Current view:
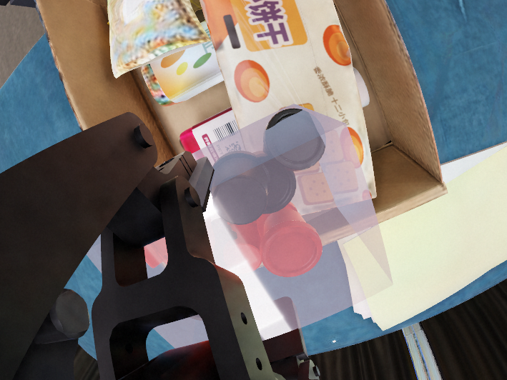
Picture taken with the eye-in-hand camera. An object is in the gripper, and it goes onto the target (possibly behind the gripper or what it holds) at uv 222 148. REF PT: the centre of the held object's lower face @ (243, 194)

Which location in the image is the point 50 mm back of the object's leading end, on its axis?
(245, 234)
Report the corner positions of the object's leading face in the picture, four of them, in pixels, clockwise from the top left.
(144, 179), (293, 103), (336, 206), (203, 266)
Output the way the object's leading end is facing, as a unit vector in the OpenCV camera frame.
[-0.07, -0.33, 0.94]
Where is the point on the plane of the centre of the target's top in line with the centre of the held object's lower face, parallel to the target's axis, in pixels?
(256, 160)
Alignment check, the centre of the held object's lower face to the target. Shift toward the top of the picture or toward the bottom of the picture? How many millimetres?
Up, 10.4 mm
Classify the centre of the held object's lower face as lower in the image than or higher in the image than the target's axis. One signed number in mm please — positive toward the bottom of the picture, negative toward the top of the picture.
10.4
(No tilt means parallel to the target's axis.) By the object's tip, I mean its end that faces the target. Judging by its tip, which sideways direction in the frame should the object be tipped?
Right
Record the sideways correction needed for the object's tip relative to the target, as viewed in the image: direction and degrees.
Right, 10°
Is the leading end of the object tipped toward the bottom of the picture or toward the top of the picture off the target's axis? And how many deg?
Down, 1°
